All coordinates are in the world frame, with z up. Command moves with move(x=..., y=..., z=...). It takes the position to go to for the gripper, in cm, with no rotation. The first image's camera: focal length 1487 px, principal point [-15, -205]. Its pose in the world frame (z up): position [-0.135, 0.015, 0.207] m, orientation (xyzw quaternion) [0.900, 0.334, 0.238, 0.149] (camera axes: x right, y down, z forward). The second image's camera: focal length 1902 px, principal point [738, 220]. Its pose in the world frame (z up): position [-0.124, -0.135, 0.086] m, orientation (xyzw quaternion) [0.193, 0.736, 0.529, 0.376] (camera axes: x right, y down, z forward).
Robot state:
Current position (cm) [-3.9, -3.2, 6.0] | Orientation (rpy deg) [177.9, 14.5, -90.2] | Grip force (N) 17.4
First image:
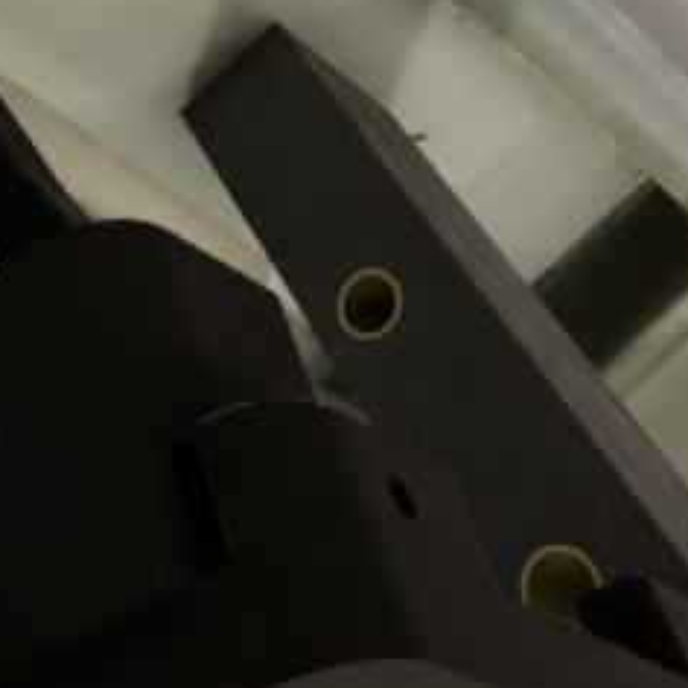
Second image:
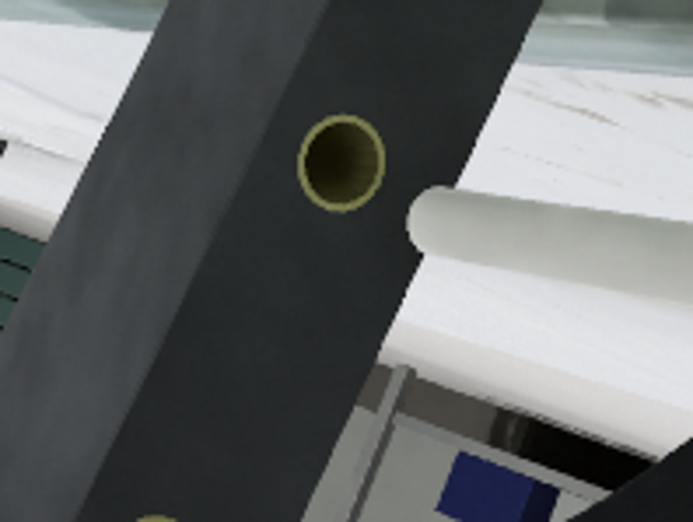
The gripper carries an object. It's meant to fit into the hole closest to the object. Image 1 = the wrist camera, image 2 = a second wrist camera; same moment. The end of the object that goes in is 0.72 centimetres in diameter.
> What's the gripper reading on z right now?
6.0

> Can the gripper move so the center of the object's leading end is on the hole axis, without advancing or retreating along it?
move(x=-3.9, y=-2.7, z=5.5)

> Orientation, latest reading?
[177.9, 14.5, -90.2]

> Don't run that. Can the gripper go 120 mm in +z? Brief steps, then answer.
Now at [-3.9, -3.2, 6.0]
Move by [0.0, 0.0, 12.0]
x: -3.9 + 0.0 = -3.9
y: -3.2 + 0.0 = -3.2
z: 6.0 + 12.0 = 18.0
Final answer: move(x=-3.9, y=-3.2, z=18.0)
